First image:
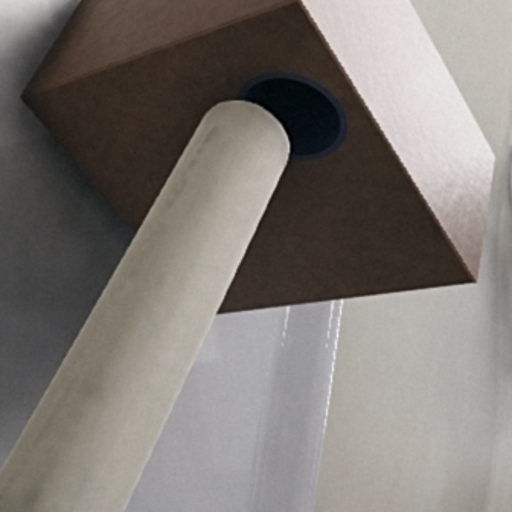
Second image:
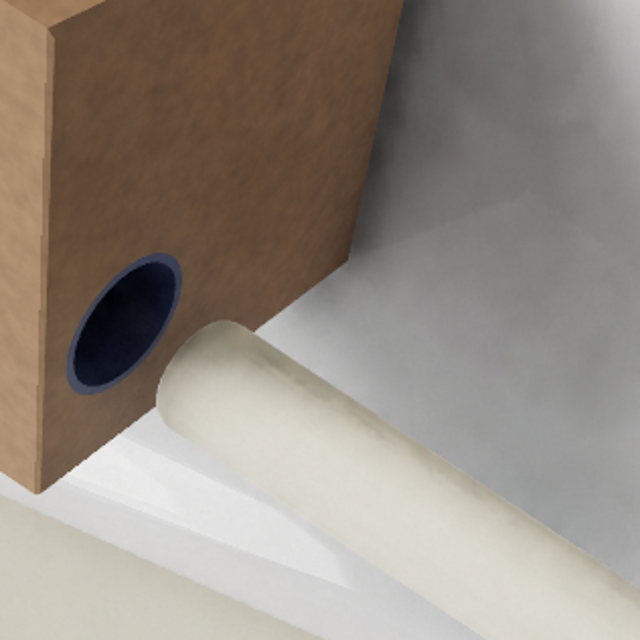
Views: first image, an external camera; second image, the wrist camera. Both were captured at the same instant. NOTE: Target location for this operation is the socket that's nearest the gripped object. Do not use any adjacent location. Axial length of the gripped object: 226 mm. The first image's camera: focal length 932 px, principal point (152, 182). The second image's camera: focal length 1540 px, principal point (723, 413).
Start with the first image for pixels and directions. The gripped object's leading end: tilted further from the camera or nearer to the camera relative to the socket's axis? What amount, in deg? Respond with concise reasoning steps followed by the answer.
Leading end at (250, 130)
50 mm back along its center line: (110, 399)
If it were straight, that would be at (139, 415)
The difference has a component of 2.3 px nearer to the camera
At about 3.71 px/mm, that's 2.3 / 3.71 = 0.6 mm
Its back end leans asin(0.6 / 50) = 1° that way, so its leading end points further from the camera
So: 1 deg further

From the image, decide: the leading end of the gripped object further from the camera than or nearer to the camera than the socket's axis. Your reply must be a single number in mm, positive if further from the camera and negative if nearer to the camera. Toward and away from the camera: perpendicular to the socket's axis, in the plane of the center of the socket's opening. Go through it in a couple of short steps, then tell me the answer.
The first image: leading end at (250, 130), socket at (290, 118)
The second image: leading end at (186, 363), socket at (126, 324)
Let g be the gap along the axis, d the offset away from the first image's camera, and s the offset to the right in the first image
s ≈ -5.2 mm
In the first image it looks 3.7 mm out along the axis: 0.7 g + 0.71 d + 0.02 s = 3.7
In the second image it looks -0.1 mm across the axis (down is positive): -0.99 d + 0.14 s = -0.1
Solving: g = 6.1 mm, d = -0.6 mm
So: -0.6

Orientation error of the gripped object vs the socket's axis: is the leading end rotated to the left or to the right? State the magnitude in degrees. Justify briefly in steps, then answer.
Leading end at (250, 130)
50 mm back along its center line: (110, 399)
If it were straight, that would be at (139, 415)
The difference has a component of 32.9 px to the left
At about 8.43 px/mm, that's 32.9 / 8.43 = 3.9 mm
Its back end leans asin(3.9 / 50) = 4° that way, so its leading end points to the right
So: 4 deg right
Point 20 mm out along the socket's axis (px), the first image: (257, 211)
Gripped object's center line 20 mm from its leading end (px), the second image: (333, 460)
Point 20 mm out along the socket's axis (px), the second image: (272, 421)
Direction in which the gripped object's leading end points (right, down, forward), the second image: [-0.84, -0.55, 0.04]
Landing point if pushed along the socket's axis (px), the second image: (144, 335)
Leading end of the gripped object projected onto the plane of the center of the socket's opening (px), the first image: (260, 104)
